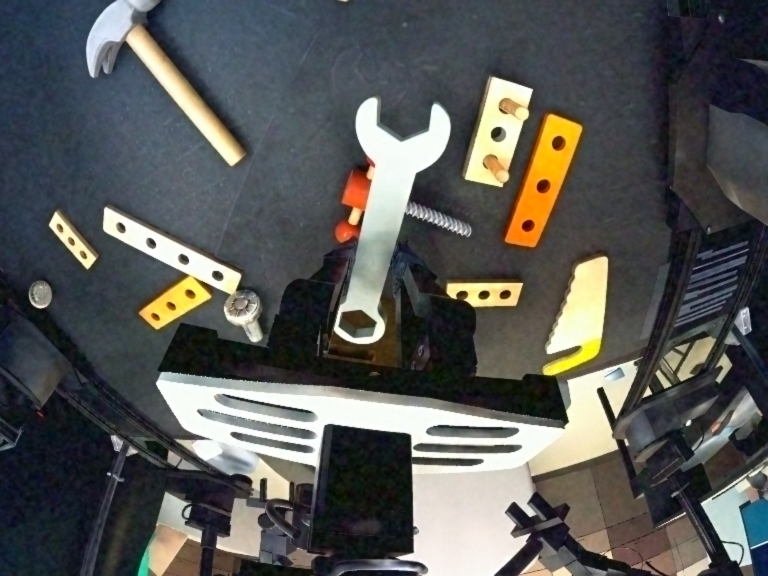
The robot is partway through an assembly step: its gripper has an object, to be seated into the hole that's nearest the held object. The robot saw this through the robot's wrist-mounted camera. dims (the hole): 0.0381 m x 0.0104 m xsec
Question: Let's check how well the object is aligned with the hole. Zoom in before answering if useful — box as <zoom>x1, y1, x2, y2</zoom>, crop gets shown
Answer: <zoom>190, 110, 470, 390</zoom>
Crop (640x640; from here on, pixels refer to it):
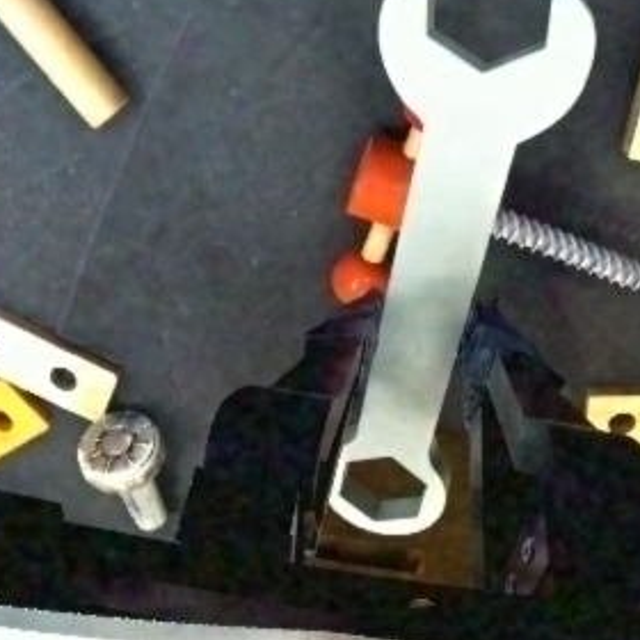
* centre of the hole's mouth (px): (367, 553)
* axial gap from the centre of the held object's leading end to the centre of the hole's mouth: 19.4 mm
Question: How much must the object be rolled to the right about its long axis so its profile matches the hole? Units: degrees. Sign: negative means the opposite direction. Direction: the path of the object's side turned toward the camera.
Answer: 10
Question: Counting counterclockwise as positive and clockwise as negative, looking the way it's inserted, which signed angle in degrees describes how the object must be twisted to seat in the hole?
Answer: 10°
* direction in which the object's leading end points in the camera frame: [-0.21, 0.75, 0.62]
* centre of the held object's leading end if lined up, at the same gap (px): (377, 515)
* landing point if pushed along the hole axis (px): (365, 559)
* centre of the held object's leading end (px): (375, 520)
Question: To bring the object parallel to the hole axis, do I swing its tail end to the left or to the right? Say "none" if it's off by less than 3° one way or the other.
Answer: none
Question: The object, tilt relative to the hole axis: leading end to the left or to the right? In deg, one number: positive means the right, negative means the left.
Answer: 1
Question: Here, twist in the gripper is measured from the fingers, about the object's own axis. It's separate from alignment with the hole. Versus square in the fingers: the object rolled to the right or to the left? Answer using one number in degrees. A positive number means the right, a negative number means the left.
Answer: -8
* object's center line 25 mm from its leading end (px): (388, 464)
